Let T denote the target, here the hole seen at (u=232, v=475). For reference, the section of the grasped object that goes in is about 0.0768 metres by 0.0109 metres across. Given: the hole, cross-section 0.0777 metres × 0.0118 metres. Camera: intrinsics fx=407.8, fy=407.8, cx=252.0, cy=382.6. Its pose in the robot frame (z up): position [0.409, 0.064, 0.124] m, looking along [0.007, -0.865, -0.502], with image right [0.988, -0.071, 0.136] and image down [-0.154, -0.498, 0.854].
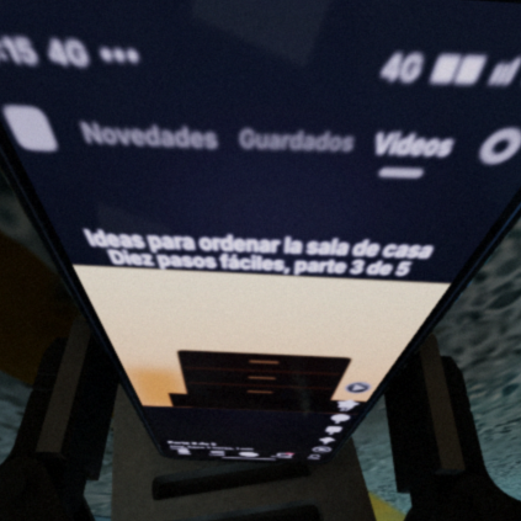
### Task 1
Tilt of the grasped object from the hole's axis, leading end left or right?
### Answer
left
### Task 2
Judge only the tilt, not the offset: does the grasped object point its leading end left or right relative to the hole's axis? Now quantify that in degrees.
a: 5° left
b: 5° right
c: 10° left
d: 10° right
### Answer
a
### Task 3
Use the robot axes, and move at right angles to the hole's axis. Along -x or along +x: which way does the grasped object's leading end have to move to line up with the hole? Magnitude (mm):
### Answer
-x, 8.3 mm
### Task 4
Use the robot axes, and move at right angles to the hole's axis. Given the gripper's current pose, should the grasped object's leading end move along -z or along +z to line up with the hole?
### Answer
+z
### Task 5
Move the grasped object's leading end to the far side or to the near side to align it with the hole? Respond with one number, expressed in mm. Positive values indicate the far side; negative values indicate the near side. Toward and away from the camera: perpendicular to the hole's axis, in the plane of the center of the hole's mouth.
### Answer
-4.4
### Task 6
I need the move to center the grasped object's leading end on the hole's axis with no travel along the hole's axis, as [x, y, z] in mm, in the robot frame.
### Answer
[-8.3, 0.2, 5.4]
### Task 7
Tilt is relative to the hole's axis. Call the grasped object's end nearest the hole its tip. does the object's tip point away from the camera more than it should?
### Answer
yes
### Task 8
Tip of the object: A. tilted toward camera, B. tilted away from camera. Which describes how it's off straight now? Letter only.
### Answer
B
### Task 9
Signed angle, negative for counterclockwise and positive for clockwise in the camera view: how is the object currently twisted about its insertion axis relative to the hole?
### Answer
10°
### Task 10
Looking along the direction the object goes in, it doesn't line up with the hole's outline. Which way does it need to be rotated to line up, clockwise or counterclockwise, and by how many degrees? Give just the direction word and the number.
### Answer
counterclockwise 10
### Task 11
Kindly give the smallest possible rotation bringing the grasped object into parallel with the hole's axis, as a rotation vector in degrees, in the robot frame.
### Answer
[-4, 0, 5]
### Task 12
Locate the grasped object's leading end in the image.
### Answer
(245, 452)
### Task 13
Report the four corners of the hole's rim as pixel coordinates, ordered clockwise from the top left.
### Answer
(151, 476), (308, 451), (314, 474), (152, 501)
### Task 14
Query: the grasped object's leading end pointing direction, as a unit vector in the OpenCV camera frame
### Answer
[-0.04, 0.45, 0.89]
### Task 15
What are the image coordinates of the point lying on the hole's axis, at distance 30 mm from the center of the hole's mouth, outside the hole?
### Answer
(225, 454)
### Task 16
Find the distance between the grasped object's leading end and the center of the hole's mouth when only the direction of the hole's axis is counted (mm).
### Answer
14.6 mm
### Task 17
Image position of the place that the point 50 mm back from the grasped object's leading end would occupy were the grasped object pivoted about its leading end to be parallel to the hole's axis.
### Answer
(236, 401)
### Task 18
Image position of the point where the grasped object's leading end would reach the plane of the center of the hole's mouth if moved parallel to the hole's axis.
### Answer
(247, 462)
